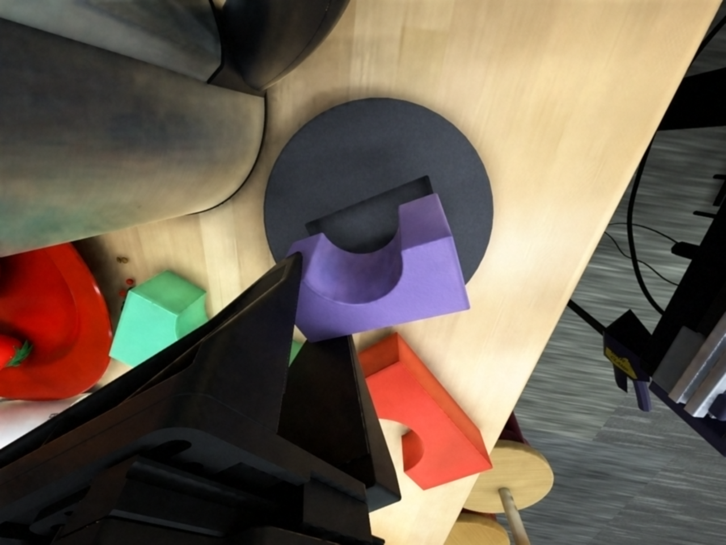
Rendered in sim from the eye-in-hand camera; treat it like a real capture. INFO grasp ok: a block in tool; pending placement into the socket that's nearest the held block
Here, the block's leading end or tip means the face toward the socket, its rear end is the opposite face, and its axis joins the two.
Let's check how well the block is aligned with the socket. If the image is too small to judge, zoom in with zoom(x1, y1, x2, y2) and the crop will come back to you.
zoom(270, 150, 500, 380)
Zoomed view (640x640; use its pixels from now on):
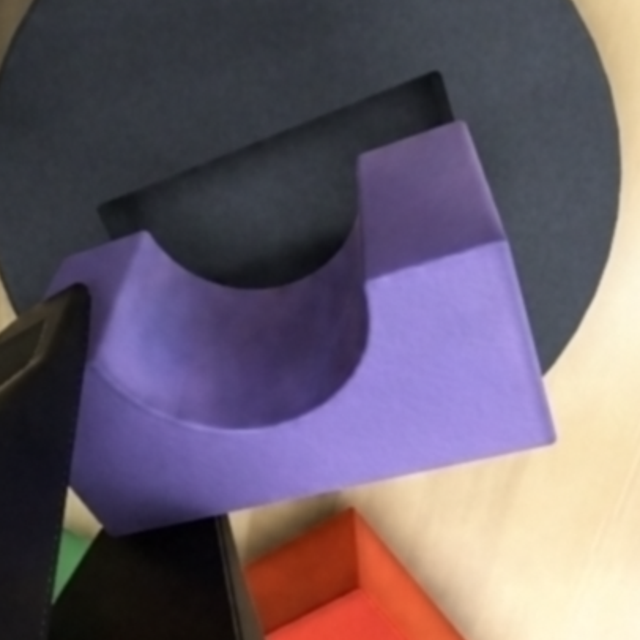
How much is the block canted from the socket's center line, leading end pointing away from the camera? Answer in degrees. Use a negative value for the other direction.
-14
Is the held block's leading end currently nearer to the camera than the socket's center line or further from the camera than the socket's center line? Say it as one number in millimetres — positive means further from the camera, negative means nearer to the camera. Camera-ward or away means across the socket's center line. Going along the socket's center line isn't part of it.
0.1
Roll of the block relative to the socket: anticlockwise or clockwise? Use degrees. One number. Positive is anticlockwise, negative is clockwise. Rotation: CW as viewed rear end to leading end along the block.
0
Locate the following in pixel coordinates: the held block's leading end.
(284,277)
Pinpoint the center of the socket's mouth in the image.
(291,228)
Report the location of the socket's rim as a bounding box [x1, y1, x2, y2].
[94, 68, 491, 359]
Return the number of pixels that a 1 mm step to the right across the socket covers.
4.5
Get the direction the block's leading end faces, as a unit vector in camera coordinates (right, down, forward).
[0.08, -0.62, 0.78]
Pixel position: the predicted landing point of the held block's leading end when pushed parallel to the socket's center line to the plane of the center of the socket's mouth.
(289,228)
